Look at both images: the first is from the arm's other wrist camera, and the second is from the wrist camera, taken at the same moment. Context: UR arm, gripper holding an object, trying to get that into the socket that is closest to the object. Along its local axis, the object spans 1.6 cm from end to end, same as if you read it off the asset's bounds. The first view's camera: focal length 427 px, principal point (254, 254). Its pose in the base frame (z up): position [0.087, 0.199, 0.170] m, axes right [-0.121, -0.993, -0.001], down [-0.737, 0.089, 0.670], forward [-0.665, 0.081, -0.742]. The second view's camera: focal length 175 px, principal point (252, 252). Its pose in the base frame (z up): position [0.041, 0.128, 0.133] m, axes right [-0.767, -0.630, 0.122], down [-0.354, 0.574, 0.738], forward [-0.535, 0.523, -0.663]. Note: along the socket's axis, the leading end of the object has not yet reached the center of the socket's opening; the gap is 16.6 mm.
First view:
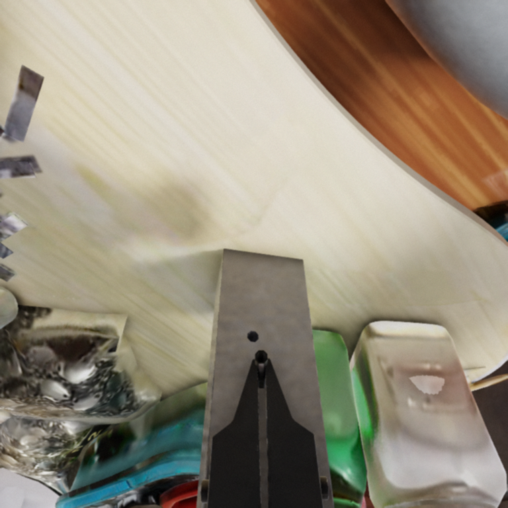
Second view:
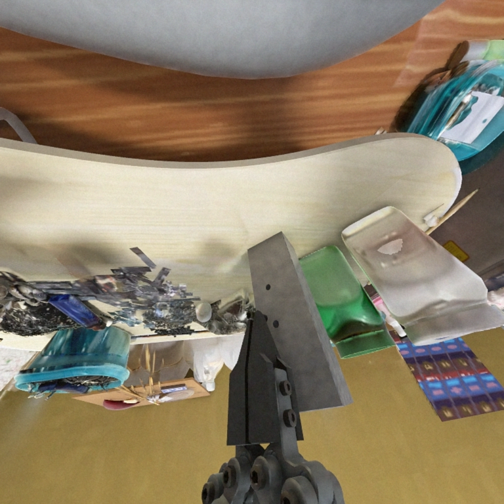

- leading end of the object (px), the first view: (261, 381)
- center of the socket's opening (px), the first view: (252, 404)
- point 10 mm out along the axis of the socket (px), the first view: (257, 391)
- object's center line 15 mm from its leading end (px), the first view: (261, 359)
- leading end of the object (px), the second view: (265, 318)
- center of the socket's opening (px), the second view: (275, 324)
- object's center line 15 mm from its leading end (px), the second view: (250, 315)
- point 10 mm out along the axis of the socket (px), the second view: (269, 320)
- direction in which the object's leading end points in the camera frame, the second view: [0.69, 0.38, 0.62]
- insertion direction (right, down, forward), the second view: [0.54, 0.51, 0.67]
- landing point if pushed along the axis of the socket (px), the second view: (276, 324)
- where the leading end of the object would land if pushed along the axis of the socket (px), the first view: (253, 404)
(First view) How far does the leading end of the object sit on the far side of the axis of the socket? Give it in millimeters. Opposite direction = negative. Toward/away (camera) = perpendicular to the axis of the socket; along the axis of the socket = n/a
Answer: 0
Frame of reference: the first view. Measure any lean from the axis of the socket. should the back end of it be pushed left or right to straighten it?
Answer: right
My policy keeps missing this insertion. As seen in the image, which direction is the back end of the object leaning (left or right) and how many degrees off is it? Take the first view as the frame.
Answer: Left, 10 degrees
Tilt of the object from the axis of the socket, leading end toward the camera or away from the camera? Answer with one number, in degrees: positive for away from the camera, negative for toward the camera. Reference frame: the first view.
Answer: 6
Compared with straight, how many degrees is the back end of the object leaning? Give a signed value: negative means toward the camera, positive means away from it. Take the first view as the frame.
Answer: -6°
